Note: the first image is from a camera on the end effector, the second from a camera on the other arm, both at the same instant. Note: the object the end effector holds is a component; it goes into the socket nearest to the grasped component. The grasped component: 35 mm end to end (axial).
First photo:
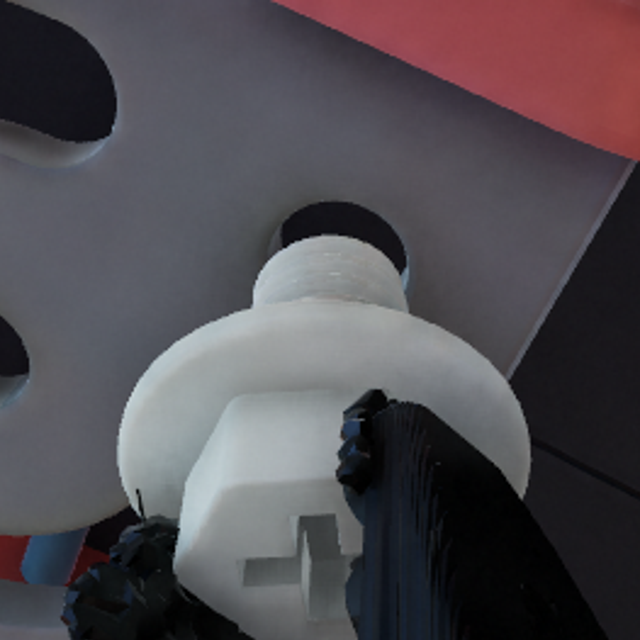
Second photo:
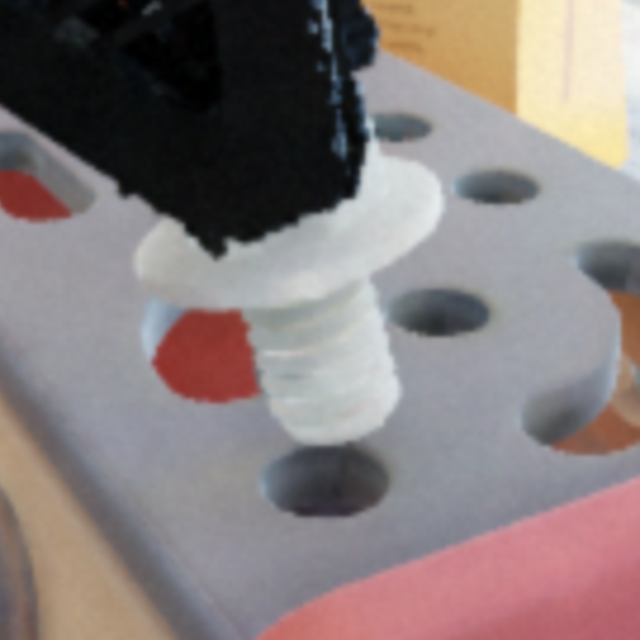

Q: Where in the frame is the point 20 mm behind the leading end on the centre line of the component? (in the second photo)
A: (300, 263)

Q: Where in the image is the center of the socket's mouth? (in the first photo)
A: (336, 270)

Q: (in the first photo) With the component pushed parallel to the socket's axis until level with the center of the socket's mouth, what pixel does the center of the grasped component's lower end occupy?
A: (345, 243)

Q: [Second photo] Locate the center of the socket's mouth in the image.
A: (325, 479)

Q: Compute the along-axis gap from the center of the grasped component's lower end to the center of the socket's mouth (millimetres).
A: 10.4 mm

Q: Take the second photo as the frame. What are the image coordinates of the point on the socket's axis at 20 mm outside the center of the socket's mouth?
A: (326, 334)

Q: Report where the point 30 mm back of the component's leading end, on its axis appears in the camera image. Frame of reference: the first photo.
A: (323, 513)

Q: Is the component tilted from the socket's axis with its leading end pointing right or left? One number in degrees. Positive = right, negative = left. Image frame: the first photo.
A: -10.2

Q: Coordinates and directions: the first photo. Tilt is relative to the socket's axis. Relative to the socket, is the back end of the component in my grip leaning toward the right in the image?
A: Yes

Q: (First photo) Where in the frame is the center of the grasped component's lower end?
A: (331, 284)

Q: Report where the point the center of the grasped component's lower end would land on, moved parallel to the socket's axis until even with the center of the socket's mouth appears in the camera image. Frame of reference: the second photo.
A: (342, 492)

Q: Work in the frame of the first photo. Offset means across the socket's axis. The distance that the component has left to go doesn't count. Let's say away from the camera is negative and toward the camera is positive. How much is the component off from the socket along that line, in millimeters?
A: +3.4 mm

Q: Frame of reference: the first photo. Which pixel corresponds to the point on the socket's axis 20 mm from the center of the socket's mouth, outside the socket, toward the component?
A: (306, 358)

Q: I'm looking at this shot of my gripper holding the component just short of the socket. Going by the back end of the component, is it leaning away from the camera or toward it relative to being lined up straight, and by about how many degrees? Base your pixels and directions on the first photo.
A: Away from the camera, 9.8°

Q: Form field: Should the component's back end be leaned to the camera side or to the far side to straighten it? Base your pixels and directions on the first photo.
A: The back end should be leaned 9.8° to the camera side.

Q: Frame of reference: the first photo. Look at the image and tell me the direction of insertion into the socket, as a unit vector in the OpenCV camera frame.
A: [0.13, -0.50, 0.85]

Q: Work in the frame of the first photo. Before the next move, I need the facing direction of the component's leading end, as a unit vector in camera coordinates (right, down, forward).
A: [0.01, -0.68, 0.73]

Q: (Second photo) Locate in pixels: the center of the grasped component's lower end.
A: (342, 418)
